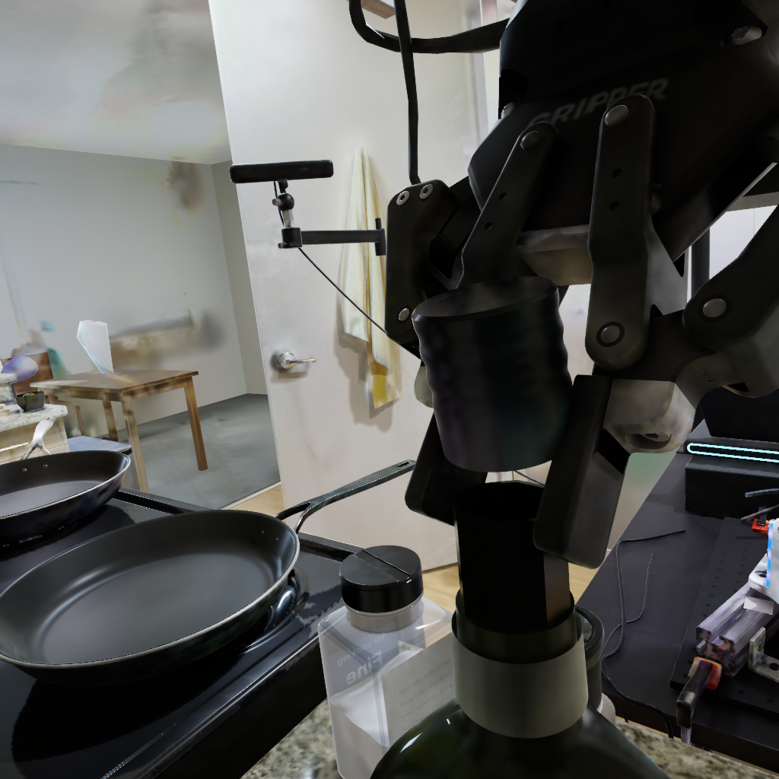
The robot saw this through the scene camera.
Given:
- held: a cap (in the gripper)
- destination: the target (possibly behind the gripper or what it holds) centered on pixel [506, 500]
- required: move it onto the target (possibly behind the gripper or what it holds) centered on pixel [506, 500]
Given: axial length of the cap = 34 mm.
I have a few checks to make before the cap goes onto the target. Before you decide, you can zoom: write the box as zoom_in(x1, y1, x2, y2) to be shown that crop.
zoom_in(320, 180, 730, 590)
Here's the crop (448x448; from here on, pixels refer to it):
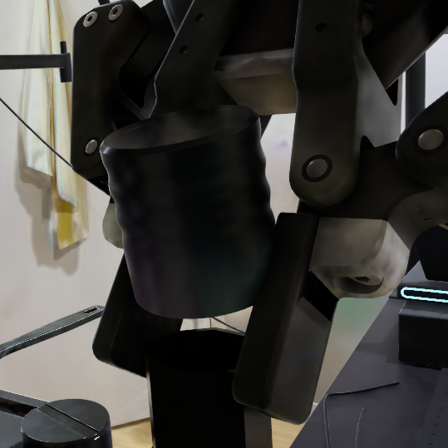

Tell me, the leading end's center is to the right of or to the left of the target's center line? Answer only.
right

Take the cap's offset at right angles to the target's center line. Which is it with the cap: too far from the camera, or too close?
Too far from the camera, 4.4 mm.

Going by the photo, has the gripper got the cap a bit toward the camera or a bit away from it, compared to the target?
A bit away from the camera, 4.4 mm.
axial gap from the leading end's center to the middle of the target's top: 13.4 mm
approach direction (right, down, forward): [0.11, 0.98, 0.20]
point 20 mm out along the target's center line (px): (197, 257)
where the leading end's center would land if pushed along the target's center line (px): (210, 341)
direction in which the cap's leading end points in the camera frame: [0.24, 0.92, 0.32]

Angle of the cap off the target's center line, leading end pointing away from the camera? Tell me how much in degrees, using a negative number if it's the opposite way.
9

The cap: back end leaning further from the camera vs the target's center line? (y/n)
no

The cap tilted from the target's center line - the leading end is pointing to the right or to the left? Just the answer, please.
right

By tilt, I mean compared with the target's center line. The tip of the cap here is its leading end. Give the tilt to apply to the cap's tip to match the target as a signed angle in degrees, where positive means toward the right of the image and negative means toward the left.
-6°
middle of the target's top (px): (203, 349)
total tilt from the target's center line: 11°
